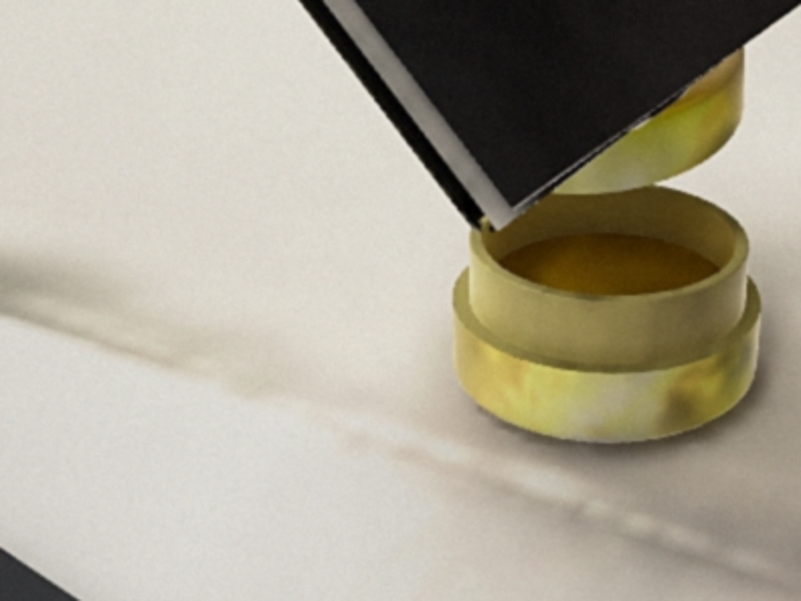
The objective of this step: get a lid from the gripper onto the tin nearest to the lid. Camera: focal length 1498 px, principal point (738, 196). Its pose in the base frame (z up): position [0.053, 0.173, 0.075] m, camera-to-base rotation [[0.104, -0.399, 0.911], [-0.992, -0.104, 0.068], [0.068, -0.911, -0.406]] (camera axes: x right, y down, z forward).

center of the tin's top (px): (610, 235)
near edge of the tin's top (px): (609, 301)
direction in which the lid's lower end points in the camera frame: [-0.01, 0.81, 0.59]
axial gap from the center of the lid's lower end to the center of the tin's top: 11 mm
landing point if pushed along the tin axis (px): (586, 204)

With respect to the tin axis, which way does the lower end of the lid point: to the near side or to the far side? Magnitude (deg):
12° to the far side

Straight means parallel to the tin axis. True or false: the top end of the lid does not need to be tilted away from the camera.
False

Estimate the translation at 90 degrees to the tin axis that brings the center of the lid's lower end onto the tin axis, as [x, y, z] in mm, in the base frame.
[-6.3, -3.6, 0.0]

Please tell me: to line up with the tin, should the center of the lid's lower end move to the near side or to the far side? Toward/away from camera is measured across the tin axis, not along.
near side

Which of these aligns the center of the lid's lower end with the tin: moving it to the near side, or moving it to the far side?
near side

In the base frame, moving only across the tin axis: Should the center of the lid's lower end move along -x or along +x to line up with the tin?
-x

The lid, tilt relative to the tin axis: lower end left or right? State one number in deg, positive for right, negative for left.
+4

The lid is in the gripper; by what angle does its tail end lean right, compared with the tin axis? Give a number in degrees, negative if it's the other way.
-4

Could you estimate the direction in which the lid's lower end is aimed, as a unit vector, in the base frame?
[0.22, -0.04, -0.98]

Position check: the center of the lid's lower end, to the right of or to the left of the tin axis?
left

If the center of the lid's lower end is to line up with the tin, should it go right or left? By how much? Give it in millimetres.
2 mm right
